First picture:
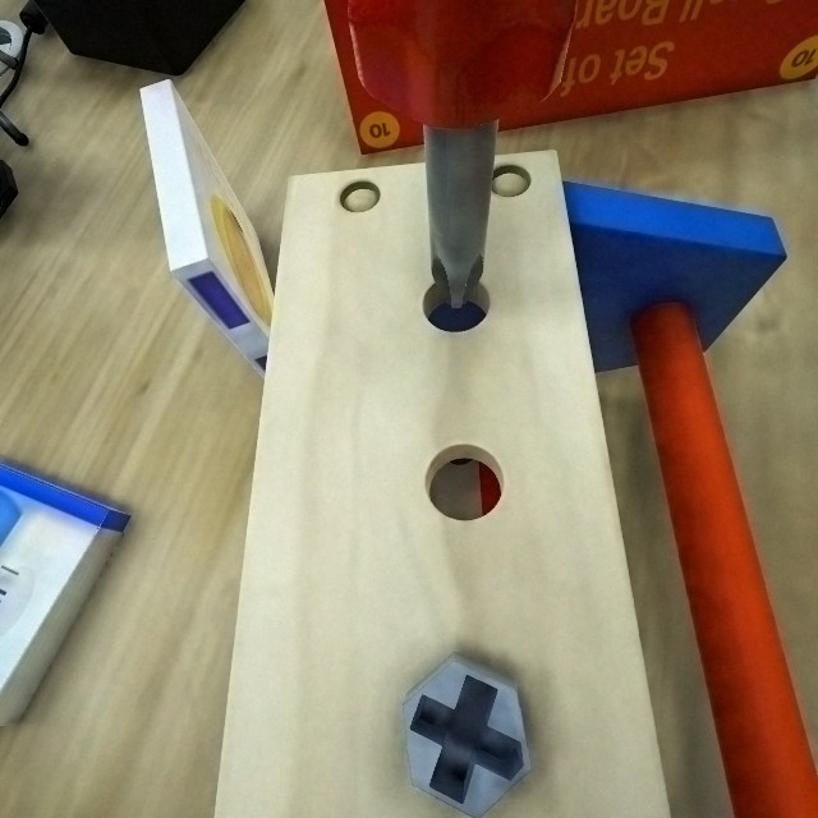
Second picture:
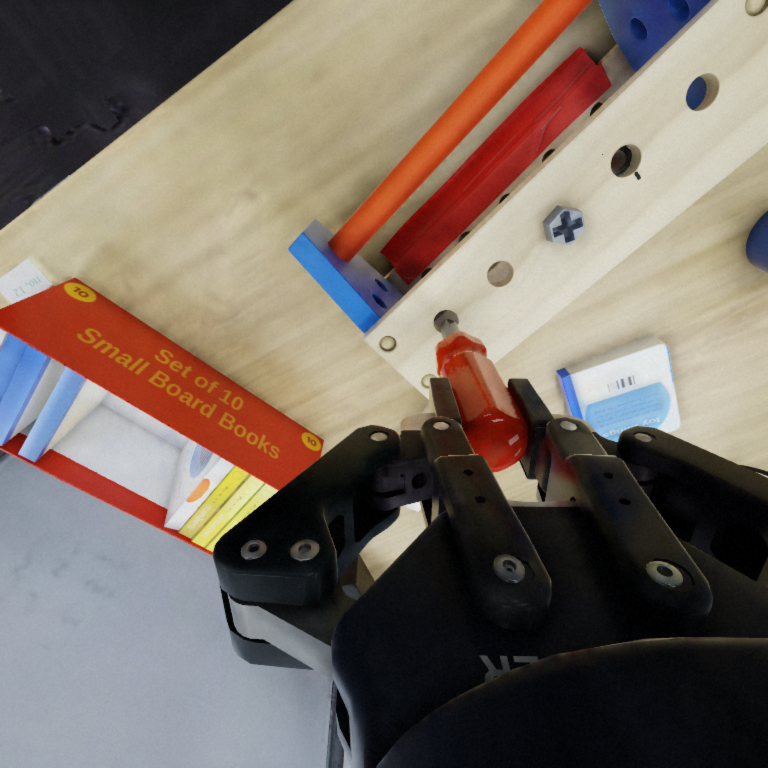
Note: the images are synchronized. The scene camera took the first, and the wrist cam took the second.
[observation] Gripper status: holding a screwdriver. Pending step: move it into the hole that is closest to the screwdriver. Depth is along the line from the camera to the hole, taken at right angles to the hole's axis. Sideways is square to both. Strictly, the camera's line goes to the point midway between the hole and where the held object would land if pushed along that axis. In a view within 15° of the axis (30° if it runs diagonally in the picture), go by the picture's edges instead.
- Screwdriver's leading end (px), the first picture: (456, 300)
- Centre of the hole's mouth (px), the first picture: (456, 302)
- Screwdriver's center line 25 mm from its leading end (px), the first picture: (458, 220)
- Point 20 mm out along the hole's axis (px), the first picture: (452, 240)
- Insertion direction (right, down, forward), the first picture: [0.12, 0.38, 0.92]
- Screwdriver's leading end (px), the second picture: (446, 322)
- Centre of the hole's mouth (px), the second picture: (446, 321)
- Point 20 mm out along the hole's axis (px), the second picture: (450, 334)
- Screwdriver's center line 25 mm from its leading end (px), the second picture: (451, 336)
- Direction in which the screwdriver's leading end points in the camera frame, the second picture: [0.01, -0.44, 0.90]
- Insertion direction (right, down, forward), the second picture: [0.00, -0.48, 0.88]
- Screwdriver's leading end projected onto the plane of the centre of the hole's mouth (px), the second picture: (446, 321)
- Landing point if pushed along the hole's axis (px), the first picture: (456, 303)
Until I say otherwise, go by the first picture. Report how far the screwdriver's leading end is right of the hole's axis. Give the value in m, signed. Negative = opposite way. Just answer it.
0.0001
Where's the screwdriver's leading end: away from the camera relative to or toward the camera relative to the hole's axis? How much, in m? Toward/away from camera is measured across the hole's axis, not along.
Toward, 0.0003 m
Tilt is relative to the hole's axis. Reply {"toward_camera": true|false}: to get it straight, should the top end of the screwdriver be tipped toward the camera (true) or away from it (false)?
{"toward_camera": false}
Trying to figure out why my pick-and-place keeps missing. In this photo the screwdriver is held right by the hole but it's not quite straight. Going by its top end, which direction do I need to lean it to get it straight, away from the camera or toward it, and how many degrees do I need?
Away from the camera, 2°
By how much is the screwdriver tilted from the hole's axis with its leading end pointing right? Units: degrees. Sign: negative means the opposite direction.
-2
